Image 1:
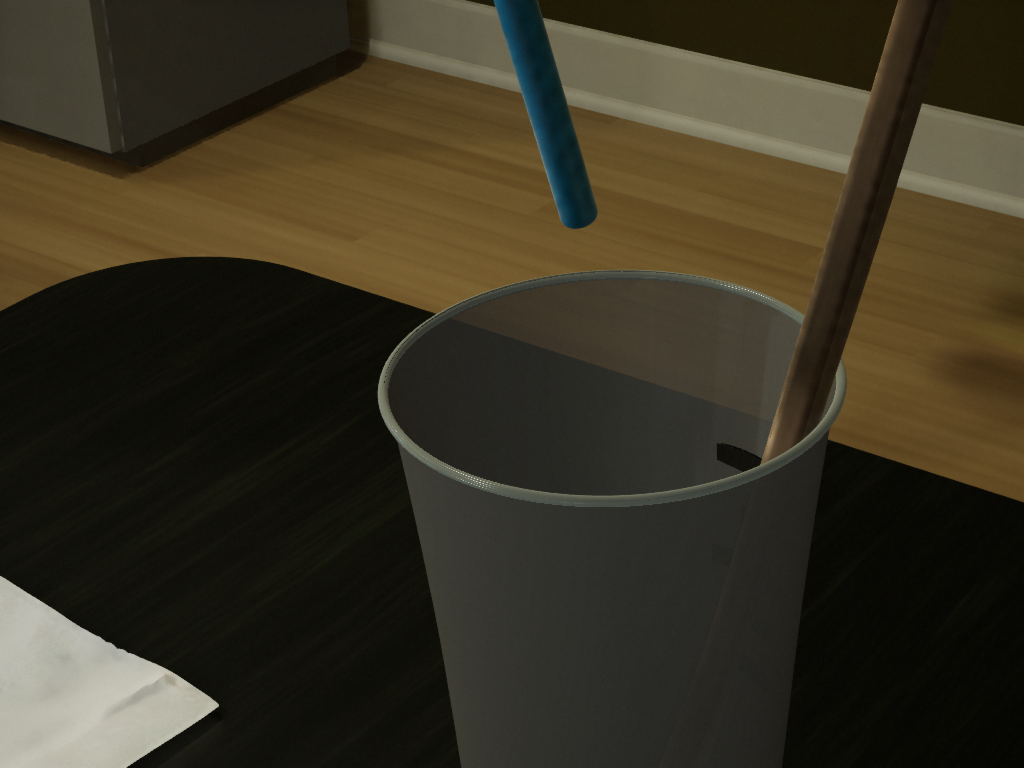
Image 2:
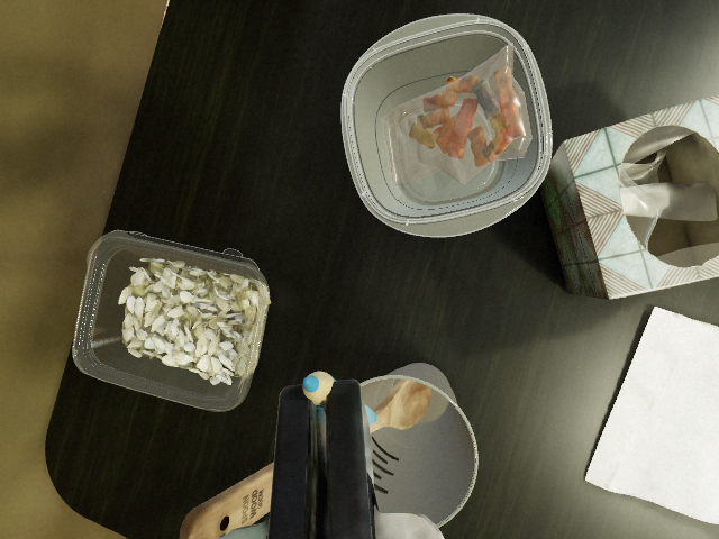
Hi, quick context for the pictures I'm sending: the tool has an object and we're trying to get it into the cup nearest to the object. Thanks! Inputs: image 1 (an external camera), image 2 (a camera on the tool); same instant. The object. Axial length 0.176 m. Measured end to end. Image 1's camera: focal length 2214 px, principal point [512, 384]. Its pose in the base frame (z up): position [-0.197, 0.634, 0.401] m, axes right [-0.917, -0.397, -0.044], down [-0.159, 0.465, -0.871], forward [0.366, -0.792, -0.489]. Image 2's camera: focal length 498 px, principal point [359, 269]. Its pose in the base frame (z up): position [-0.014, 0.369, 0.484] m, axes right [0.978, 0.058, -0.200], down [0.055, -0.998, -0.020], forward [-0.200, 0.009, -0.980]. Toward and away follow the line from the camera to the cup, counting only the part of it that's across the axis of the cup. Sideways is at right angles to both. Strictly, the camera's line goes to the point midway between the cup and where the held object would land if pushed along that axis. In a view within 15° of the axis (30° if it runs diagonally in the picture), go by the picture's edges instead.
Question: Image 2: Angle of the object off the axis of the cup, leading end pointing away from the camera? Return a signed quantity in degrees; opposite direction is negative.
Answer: 18
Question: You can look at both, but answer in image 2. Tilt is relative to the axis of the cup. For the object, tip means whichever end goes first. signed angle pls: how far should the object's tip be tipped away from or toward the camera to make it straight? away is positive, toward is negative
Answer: -18°
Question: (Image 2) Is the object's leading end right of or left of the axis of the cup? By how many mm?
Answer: 22.7 mm left
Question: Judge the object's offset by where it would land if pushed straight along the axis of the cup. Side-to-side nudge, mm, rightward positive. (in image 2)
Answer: 22.7 mm
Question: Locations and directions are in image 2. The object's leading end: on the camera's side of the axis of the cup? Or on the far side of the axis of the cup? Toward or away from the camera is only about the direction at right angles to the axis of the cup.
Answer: camera's side
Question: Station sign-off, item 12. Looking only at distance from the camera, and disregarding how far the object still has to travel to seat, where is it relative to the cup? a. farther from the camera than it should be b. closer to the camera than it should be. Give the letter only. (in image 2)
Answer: b
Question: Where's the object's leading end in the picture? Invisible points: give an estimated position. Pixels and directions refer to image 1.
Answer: [580, 218]
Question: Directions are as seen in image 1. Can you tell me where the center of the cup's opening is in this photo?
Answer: [610, 373]
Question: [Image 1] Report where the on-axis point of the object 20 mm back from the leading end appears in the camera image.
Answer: [555, 134]
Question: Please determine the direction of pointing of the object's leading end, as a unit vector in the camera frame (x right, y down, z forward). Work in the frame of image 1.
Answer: [0.24, 0.70, 0.67]
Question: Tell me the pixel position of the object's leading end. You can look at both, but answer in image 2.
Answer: [370, 417]
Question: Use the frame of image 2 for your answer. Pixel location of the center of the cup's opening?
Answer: [397, 455]
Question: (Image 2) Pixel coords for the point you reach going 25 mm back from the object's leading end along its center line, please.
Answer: [366, 415]
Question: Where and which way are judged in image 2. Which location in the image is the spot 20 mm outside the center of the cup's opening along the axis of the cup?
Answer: [393, 467]
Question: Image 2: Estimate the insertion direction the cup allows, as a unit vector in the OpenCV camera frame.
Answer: [0.20, 0.02, 0.98]
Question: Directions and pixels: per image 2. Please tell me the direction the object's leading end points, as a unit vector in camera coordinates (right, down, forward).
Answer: [0.09, 0.32, 0.94]
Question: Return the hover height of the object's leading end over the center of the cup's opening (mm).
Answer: 53.7
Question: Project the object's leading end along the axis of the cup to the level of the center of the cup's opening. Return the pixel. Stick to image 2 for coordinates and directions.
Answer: [385, 394]
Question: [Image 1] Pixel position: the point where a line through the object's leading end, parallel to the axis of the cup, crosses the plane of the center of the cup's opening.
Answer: [588, 468]
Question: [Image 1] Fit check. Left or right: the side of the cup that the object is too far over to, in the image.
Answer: Left
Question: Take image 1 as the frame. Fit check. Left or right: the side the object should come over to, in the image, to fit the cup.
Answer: Right
